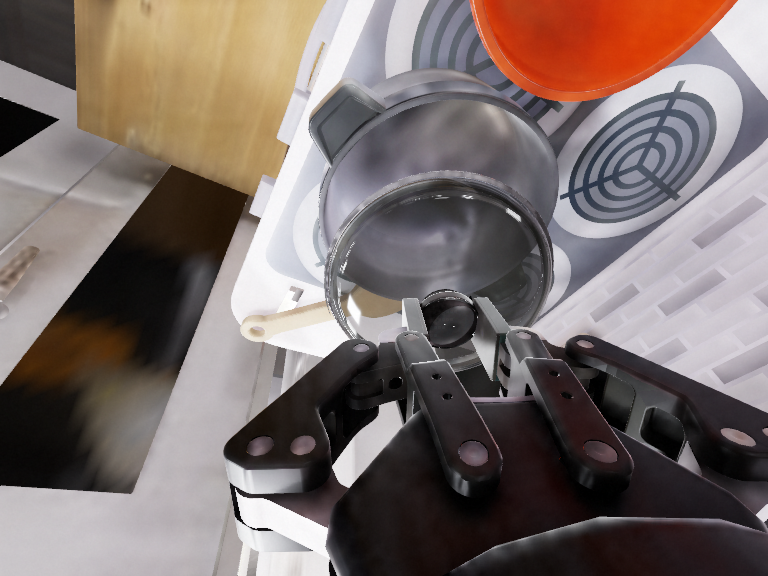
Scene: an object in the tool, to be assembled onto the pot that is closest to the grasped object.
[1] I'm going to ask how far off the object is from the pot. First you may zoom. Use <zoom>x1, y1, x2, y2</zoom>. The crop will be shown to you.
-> <zoom>270, 0, 670, 400</zoom>
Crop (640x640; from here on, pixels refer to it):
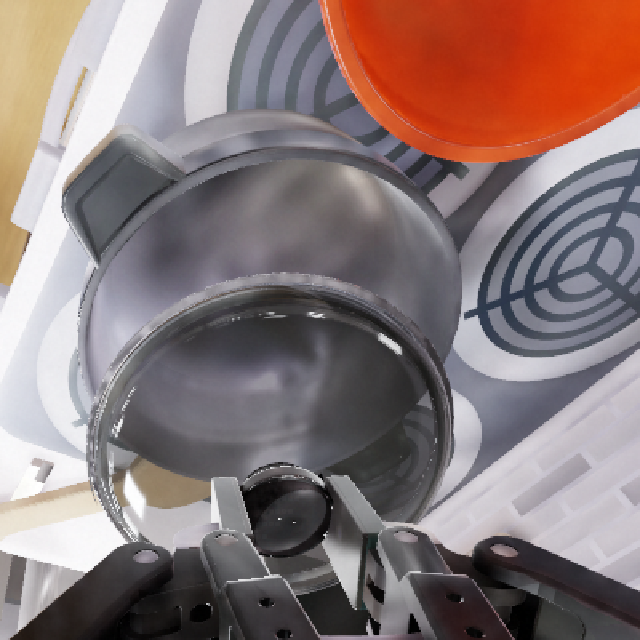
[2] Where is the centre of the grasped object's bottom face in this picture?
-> (267, 454)
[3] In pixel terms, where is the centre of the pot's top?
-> (264, 354)
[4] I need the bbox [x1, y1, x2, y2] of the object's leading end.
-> [87, 272, 450, 584]
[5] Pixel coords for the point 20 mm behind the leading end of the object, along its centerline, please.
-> (275, 488)
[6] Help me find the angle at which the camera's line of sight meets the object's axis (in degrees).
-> 33
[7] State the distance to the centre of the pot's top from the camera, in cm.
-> 18.8 cm
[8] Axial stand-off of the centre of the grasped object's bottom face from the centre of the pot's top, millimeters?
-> 15.7 mm
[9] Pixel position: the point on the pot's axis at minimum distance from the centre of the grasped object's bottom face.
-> (273, 383)
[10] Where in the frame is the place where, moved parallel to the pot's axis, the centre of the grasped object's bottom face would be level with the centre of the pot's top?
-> (259, 424)
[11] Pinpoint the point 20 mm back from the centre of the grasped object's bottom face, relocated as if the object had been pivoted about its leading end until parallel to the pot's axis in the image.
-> (278, 498)
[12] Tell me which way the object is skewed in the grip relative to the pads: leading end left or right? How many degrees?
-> 1° right
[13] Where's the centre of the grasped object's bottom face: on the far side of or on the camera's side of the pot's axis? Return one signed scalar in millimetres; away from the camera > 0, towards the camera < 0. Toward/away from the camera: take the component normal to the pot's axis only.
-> 28.7
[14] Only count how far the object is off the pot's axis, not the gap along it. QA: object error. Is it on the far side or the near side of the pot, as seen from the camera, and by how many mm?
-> Far side, 28.7 mm
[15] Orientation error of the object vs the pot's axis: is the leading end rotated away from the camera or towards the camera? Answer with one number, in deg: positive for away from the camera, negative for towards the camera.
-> 13
